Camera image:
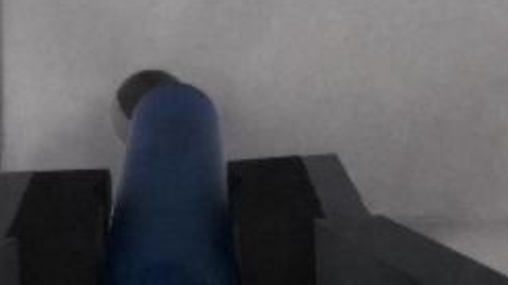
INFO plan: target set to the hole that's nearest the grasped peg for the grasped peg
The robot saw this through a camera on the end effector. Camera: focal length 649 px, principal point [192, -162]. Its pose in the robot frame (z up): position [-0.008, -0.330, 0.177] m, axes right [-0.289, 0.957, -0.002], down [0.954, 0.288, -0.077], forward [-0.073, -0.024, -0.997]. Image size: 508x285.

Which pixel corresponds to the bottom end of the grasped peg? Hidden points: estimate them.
[175, 125]

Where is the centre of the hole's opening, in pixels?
[151, 111]

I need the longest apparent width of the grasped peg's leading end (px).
89 px

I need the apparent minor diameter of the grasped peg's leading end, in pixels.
88 px

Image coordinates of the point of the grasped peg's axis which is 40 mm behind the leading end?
[170, 270]

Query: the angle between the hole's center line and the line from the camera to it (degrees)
19°

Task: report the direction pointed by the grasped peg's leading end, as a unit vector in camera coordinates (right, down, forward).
[-0.01, 0.01, 1.00]

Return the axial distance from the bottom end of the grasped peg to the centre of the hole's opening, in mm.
18.8 mm

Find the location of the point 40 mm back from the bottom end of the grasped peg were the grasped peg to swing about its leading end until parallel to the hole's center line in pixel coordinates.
[166, 247]

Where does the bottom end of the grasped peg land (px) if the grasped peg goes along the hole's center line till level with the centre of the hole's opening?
[178, 93]

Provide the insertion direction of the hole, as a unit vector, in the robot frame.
[0.00, 0.00, -1.00]

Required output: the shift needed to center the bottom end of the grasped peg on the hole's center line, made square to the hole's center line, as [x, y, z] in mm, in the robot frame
[5.2, -4.2, 0.0]

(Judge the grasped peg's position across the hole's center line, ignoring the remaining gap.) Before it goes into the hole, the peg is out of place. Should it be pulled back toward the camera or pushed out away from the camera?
Pushed out

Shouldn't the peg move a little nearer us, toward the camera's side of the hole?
No

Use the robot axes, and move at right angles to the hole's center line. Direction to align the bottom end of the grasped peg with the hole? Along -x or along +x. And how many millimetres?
+x, 5.2 mm

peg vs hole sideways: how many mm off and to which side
5.0 mm, right

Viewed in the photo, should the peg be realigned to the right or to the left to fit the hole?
Left

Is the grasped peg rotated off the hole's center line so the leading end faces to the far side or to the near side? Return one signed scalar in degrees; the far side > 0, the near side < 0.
-4

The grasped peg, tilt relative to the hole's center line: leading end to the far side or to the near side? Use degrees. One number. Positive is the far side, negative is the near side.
-4
